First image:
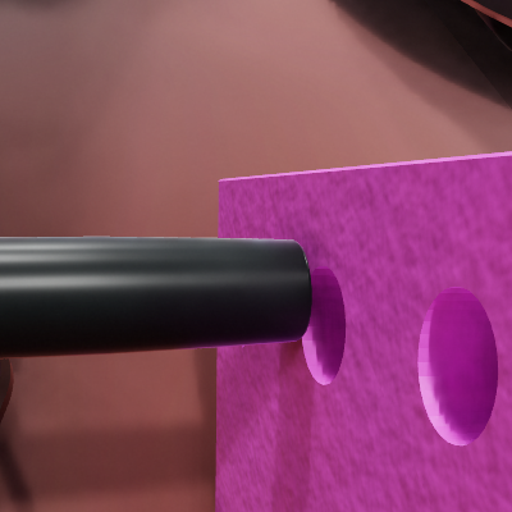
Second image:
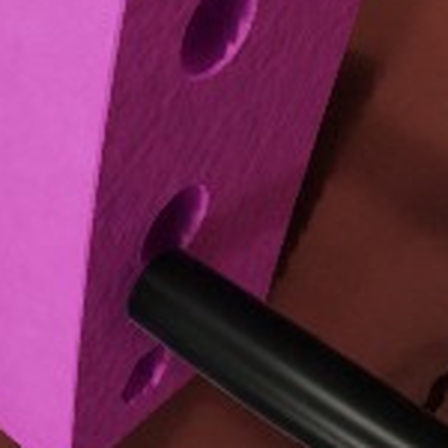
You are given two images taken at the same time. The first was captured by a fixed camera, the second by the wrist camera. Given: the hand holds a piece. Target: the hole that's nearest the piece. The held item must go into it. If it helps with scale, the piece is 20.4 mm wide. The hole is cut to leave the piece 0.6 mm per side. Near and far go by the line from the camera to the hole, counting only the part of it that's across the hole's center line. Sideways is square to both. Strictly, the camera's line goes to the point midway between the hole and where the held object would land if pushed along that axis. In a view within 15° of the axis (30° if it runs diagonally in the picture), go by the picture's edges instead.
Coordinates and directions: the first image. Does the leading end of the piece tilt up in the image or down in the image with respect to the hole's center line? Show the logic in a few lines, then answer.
Leading end at (297, 290)
30 mm back along its center line: (133, 294)
If it were straight, that would be at (134, 288)
The difference has a component of 5.8 px down in the image
At about 5.67 px/mm, that's 5.8 / 5.67 = 1.0 mm
Its rear end leans asin(1.0 / 30) = 2° that way, so its leading end points up in the image
So: up
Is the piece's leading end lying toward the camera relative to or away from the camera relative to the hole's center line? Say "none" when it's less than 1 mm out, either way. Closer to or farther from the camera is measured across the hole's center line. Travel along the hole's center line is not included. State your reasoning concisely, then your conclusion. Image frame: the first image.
The first image: leading end at (297, 290), hole at (322, 325)
The second image: leading end at (153, 281), hole at (175, 229)
Let g be the gap along the axis, d the offset away from the first image's camera, and s the offset downward in the first image
s ≈ -6.5 mm
In the first image it looks 4.7 mm out along the axis: 0.93 g + 0.37 d + 0.01 s = 4.7
In the second image it looks 12.1 mm across the axis (down is positive): 0.63 d - 0.78 s = 12.1
Solving: g = 0.7 mm, d = 11.2 mm
So: away
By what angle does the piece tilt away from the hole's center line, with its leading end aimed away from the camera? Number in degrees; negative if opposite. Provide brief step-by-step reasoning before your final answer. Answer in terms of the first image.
If it were straight, the piece would be seen about 70° from end-on
It's seen about 72° from end-on
Its rear end leans 72 - 70 = 2° away from the camera, so its leading end points toward the camera
So: -2
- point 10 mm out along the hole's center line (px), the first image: (269, 325)
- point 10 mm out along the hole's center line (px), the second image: (211, 254)
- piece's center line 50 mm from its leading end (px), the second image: (347, 413)
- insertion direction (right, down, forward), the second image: [-0.84, -0.48, 0.25]
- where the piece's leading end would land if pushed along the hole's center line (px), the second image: (151, 280)
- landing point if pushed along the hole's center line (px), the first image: (300, 290)
